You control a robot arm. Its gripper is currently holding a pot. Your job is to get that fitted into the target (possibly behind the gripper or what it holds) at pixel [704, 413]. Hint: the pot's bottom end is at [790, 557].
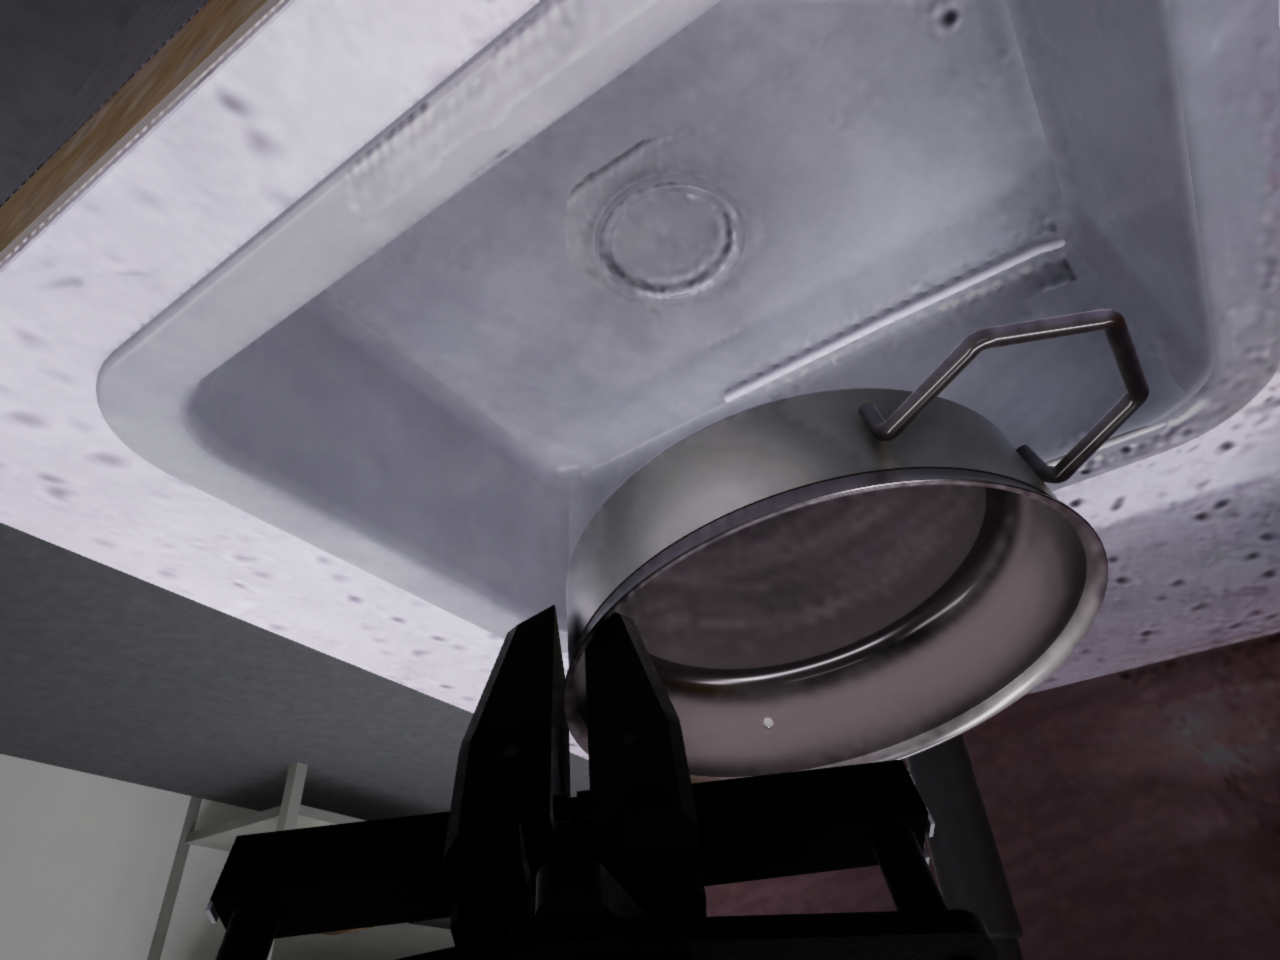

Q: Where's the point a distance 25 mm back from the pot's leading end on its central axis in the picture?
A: [828, 659]
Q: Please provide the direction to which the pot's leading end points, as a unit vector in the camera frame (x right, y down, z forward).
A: [-0.15, -0.70, 0.70]
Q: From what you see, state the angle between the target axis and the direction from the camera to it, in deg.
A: 48.9°
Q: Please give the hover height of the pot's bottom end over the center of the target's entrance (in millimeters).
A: 43.7 mm
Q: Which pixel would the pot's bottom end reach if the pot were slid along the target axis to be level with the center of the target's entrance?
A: [760, 403]
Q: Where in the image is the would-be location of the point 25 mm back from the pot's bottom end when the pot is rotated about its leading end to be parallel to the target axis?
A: [812, 669]
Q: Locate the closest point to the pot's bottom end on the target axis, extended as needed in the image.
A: [726, 567]
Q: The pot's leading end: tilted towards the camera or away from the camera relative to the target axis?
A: Away
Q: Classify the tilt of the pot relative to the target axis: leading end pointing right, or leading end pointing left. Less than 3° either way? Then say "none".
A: Left
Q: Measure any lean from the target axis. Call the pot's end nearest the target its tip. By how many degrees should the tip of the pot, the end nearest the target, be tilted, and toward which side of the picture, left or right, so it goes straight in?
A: 7.1° to the right
